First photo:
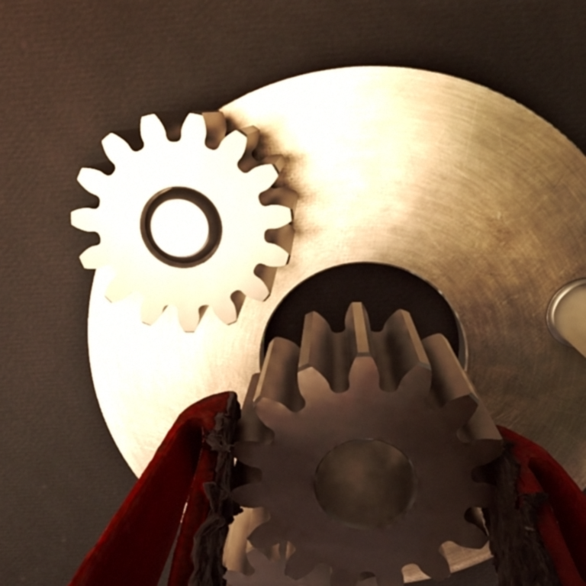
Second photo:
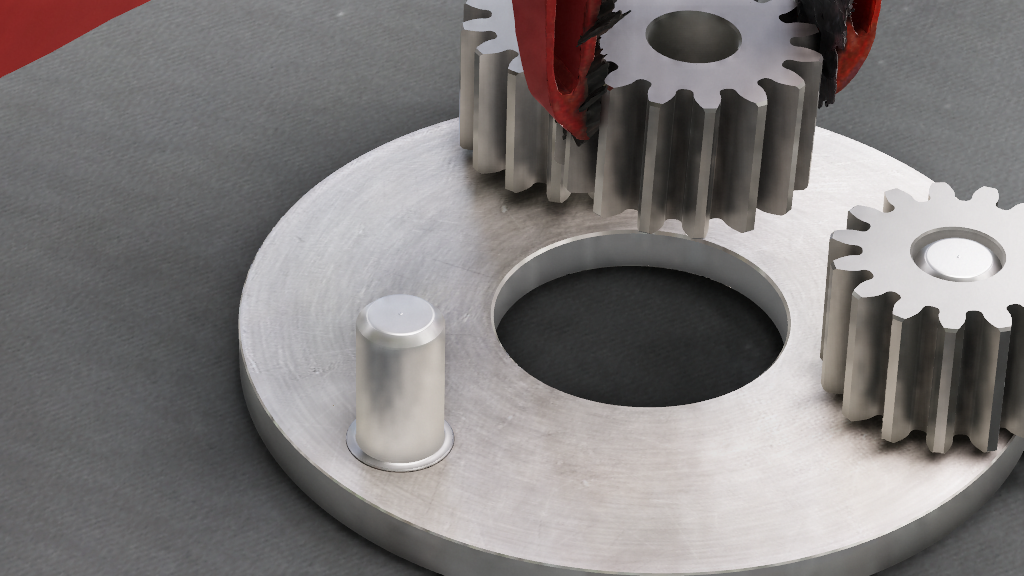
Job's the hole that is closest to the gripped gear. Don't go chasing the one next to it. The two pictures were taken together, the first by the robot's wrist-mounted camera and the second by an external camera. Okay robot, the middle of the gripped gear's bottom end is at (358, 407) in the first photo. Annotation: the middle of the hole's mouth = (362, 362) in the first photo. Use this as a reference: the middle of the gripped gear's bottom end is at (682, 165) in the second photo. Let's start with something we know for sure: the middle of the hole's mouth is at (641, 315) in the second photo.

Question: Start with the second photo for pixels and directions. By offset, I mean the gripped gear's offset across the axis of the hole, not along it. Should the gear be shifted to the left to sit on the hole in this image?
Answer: Yes

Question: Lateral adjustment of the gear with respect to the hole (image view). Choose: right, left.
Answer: Left

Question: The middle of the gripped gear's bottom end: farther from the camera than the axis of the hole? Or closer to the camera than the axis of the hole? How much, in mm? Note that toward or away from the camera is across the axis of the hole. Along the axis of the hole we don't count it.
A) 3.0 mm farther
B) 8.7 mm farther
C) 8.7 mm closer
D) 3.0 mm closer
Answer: D

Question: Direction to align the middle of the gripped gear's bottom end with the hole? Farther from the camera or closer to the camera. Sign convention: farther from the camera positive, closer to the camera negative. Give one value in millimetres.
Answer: 3.0

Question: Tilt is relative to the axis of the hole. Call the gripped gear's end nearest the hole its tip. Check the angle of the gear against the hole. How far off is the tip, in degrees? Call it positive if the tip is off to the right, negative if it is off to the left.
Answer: -2°
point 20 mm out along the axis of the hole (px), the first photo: (369, 400)
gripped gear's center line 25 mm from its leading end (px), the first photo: (365, 483)
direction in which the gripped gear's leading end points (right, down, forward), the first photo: [0.06, -0.28, 0.96]
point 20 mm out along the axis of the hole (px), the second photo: (645, 220)
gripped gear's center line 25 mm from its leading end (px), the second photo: (693, 38)
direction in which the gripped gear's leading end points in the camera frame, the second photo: [-0.05, 0.80, 0.59]
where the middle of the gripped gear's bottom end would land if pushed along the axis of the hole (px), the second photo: (673, 327)
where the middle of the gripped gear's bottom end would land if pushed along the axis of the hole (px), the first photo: (349, 341)
